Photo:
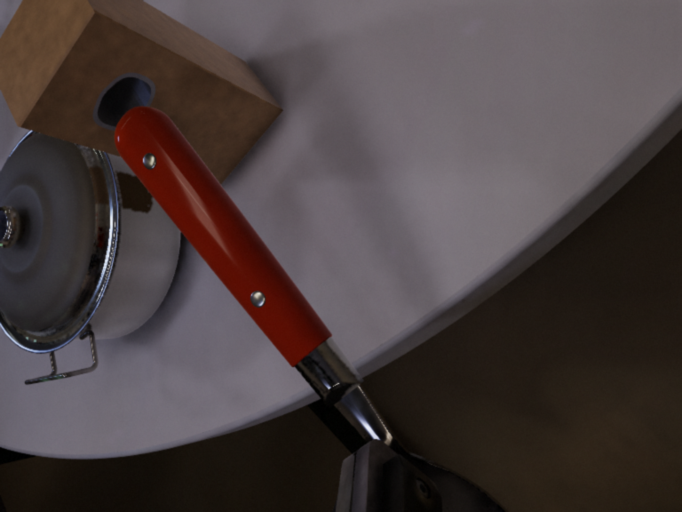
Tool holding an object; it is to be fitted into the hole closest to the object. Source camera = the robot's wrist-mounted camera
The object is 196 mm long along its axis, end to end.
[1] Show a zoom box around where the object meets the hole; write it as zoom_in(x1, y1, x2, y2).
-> zoom_in(0, 0, 370, 370)
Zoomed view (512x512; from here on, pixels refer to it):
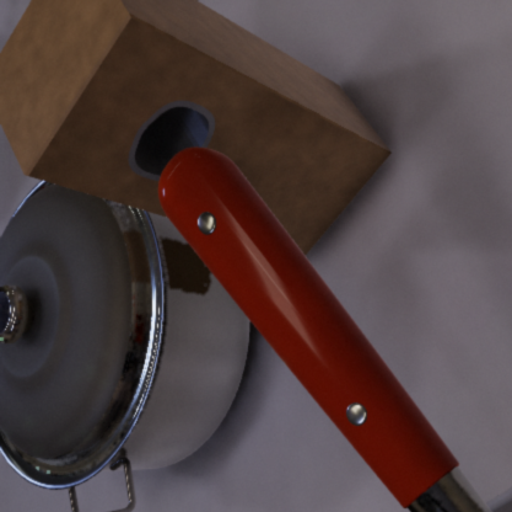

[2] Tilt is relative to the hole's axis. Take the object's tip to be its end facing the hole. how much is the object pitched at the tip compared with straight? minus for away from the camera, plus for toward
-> +16°

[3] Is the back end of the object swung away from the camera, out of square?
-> Yes

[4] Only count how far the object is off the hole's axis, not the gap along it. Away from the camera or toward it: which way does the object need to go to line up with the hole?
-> away

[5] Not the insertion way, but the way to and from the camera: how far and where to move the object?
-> 8.2 mm farther from the camera

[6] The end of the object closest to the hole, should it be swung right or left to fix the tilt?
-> It should be swung right.

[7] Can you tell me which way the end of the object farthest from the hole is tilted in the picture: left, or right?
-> Right

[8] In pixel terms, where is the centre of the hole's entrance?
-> [172, 142]

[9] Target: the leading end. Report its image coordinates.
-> [177, 159]

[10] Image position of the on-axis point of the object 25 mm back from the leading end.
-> [246, 247]

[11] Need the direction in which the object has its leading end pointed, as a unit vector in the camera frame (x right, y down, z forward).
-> [-0.63, -0.77, 0.13]

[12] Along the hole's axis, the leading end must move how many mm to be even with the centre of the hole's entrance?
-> 14.3 mm

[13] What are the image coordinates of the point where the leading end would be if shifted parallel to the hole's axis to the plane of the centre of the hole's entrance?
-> [152, 118]

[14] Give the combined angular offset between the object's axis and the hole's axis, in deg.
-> 17
